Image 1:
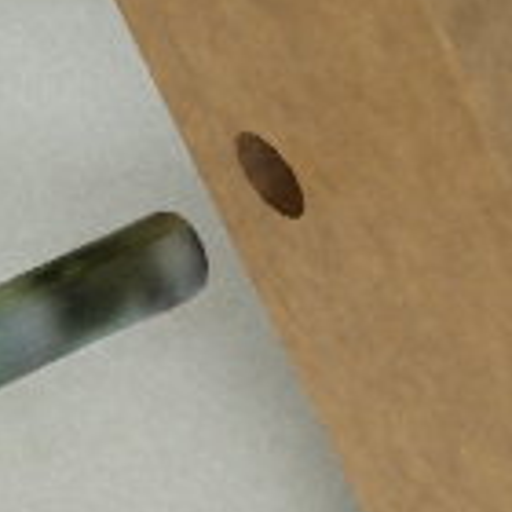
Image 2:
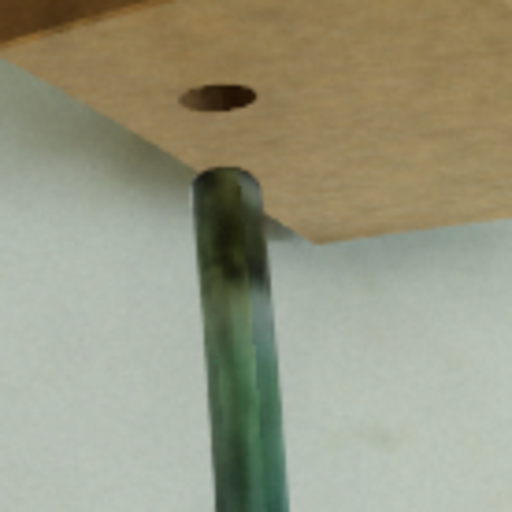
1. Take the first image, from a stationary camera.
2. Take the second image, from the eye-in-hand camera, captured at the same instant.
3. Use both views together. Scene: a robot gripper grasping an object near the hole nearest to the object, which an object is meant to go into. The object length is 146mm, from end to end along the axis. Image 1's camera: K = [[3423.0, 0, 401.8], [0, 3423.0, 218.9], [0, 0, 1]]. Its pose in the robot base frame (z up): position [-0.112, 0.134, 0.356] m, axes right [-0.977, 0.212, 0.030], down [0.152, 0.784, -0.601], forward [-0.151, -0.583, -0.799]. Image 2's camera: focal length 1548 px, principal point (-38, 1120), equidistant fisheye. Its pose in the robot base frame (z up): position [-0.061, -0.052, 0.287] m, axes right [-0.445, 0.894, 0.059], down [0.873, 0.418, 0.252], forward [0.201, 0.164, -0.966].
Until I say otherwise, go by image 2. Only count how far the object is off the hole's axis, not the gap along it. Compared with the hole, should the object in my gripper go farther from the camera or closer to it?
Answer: It should go closer to the camera.

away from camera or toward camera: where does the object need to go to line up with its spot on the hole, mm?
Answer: toward camera, 1.8 mm

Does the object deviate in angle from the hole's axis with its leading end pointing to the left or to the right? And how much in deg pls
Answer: right, 1 deg

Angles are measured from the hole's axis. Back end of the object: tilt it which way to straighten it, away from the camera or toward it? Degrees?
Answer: Away from the camera, 12°

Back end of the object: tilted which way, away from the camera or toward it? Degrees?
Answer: Toward the camera, 12°

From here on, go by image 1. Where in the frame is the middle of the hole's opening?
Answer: (269, 175)

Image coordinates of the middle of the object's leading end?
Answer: (187, 248)

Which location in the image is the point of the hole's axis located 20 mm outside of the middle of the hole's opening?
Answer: (99, 297)

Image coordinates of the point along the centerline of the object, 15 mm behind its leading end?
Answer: (50, 313)

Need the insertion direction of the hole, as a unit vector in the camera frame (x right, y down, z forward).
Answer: [0.73, -0.54, 0.43]

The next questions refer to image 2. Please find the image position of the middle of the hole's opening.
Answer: (217, 98)

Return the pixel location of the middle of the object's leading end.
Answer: (224, 178)

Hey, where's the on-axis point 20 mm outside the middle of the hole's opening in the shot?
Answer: (235, 251)

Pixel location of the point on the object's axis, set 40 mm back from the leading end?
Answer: (248, 485)

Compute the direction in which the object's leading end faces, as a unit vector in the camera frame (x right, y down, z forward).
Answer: [-0.02, -1.00, -0.06]

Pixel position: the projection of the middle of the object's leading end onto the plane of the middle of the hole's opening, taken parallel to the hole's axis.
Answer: (215, 104)

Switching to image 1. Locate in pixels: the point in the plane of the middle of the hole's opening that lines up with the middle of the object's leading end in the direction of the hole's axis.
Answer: (270, 189)

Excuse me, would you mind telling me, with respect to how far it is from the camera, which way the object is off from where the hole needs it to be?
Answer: Too far from the camera

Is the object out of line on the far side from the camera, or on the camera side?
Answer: On the far side from the camera, 1.6 mm.
